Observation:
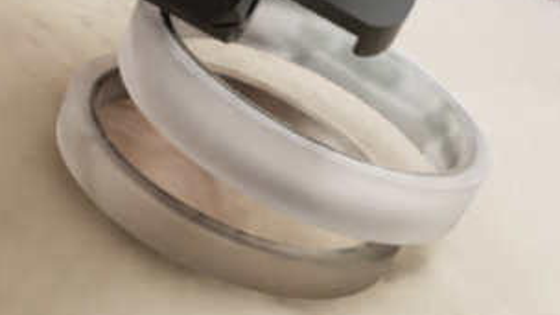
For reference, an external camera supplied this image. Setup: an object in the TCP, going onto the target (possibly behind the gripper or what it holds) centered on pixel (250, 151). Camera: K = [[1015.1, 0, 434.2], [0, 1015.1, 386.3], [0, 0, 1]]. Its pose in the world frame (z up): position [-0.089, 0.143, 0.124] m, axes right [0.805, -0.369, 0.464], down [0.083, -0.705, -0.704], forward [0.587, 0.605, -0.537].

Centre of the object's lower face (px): (301, 128)
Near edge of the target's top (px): (209, 234)
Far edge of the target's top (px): (280, 89)
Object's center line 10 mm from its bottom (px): (317, 94)
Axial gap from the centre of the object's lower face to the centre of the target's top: 5.8 mm
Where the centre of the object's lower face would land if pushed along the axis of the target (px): (292, 147)
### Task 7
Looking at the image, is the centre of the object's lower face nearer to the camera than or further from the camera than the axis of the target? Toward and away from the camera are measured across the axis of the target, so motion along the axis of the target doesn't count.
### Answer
Further
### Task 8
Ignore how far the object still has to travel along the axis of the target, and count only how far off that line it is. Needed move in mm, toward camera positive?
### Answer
12.9 mm
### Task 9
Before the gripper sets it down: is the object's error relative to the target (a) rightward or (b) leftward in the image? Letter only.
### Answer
a
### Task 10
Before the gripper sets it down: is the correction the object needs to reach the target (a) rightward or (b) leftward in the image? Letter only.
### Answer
b
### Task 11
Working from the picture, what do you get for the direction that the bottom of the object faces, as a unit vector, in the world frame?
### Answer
[-0.01, -0.01, -1.00]
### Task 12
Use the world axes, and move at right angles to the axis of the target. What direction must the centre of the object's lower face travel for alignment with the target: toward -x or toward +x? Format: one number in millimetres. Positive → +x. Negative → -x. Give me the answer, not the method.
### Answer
-13.9
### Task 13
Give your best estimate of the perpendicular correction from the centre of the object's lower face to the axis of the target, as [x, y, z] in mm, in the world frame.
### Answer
[-13.9, -7.2, 0.0]
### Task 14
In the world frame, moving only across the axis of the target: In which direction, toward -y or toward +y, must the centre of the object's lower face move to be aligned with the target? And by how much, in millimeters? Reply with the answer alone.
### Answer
-y, 7.2 mm
